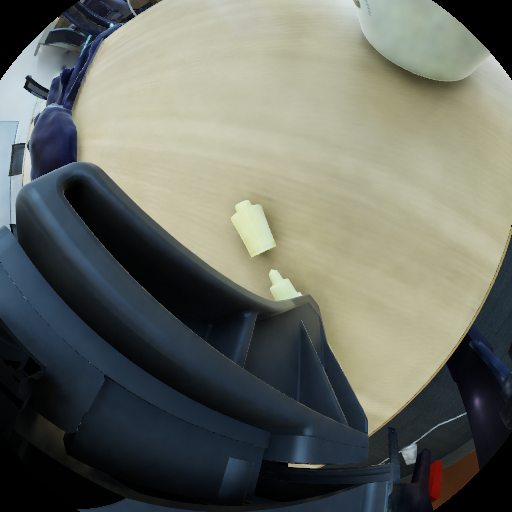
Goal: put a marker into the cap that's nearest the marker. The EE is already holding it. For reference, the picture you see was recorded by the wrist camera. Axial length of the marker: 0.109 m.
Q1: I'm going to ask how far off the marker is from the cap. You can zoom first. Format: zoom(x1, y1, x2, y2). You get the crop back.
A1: zoom(220, 230, 320, 330)
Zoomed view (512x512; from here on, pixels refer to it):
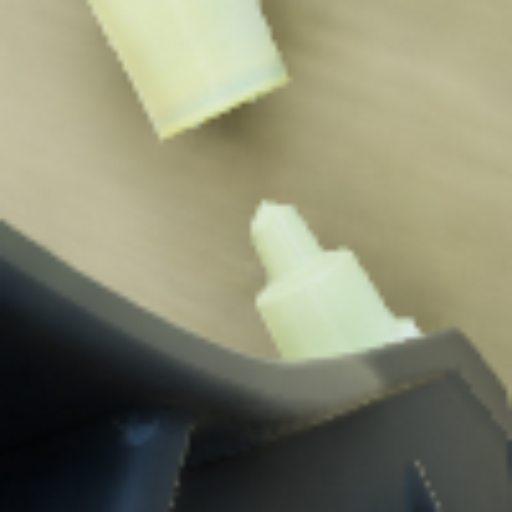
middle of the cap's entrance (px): (225, 110)
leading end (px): (261, 202)
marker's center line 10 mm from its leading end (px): (307, 284)
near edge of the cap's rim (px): (225, 110)
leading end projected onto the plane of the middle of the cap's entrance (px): (220, 112)
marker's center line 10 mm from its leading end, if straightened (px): (300, 287)

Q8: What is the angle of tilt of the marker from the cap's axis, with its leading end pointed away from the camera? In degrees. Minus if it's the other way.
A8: +1

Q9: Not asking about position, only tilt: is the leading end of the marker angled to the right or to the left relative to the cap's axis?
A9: left

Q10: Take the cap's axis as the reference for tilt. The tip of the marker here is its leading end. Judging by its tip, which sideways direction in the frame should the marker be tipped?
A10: Right

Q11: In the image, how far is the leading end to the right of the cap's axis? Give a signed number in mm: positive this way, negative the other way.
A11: -0.6
